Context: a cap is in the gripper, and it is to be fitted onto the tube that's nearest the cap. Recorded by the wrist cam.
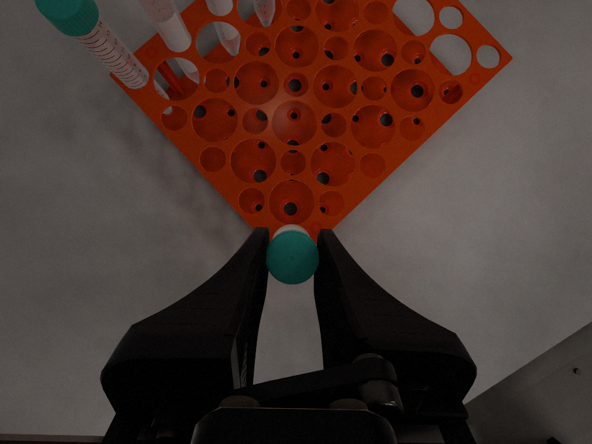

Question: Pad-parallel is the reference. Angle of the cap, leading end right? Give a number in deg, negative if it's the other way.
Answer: -0.1
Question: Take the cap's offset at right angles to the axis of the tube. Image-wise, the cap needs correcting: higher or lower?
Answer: Higher
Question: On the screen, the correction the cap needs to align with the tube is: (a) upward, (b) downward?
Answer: (a) upward
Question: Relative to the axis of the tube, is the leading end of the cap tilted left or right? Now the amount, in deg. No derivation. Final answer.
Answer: 0.6° right
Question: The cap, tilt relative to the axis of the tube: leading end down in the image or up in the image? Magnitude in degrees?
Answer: 0.7° up
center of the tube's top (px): (291, 244)
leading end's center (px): (292, 255)
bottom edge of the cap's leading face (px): (292, 281)
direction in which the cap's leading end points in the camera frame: [-0.02, 0.03, 1.00]
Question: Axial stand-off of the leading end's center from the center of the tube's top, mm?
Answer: Unclear when looking along the axis: probably 0 to 7 mm. A side view would help.
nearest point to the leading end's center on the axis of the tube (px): (291, 244)
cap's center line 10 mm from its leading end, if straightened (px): (292, 257)
